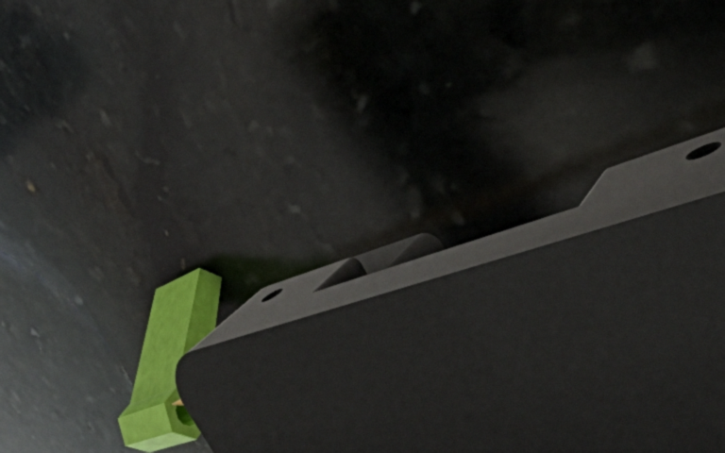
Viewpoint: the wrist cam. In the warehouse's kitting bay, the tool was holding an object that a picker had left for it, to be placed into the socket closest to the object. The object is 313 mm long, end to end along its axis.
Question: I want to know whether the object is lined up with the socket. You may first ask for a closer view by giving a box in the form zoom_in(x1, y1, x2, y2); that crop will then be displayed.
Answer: zoom_in(100, 320, 220, 440)
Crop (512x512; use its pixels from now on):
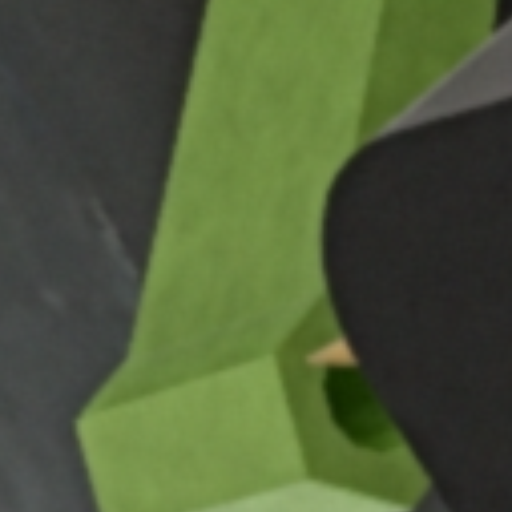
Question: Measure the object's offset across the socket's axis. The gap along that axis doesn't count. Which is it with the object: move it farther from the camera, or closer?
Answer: Move it farther from the camera, 5.9 mm.
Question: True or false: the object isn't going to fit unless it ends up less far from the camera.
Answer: False
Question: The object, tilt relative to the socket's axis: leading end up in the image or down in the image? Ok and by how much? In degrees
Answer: Can't tell exactly from this view: probably between 19 degrees up and 10 degrees down. I'd look again from closer, or from another side.
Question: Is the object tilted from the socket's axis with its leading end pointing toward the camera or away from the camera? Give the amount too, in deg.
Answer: Can't tell exactly from this view: probably between 22 degrees toward and 7 degrees away. I'd look again from closer, or from another side.
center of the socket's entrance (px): (378, 387)
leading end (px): (309, 360)
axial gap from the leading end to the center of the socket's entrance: 1.0 mm
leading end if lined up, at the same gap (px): (386, 385)
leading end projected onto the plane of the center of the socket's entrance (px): (301, 362)
